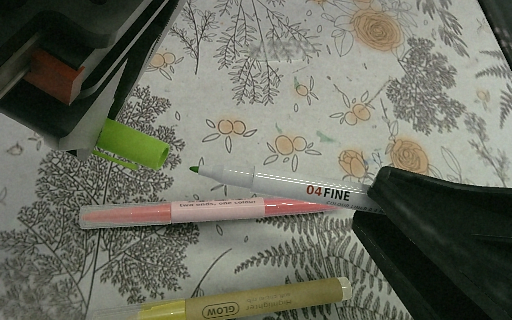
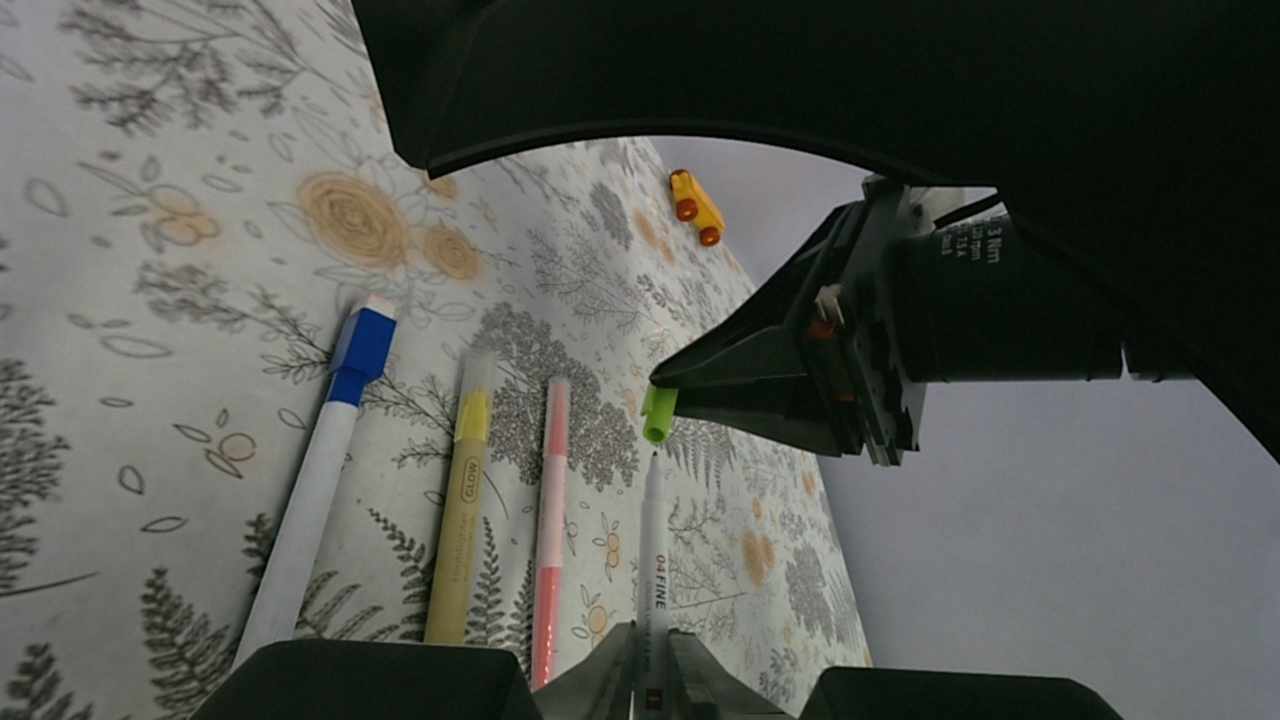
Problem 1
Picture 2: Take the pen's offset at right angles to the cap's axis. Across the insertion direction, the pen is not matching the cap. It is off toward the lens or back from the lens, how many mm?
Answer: Toward the lens, 2.9 mm.
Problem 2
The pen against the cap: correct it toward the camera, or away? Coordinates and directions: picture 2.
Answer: away
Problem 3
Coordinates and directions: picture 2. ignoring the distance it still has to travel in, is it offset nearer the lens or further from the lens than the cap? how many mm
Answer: nearer the lens, 2.9 mm
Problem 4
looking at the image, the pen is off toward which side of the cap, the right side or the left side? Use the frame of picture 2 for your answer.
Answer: the right side
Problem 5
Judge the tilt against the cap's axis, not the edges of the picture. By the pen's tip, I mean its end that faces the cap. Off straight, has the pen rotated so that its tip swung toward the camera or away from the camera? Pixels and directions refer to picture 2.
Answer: Toward the camera
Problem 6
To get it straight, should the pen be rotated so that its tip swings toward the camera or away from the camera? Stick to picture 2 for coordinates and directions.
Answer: Away from the camera
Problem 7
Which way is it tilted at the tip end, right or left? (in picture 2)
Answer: left
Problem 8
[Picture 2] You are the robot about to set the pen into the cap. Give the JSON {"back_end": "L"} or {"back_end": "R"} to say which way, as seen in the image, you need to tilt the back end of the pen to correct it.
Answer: {"back_end": "L"}
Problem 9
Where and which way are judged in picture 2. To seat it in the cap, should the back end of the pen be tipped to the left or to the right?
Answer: left
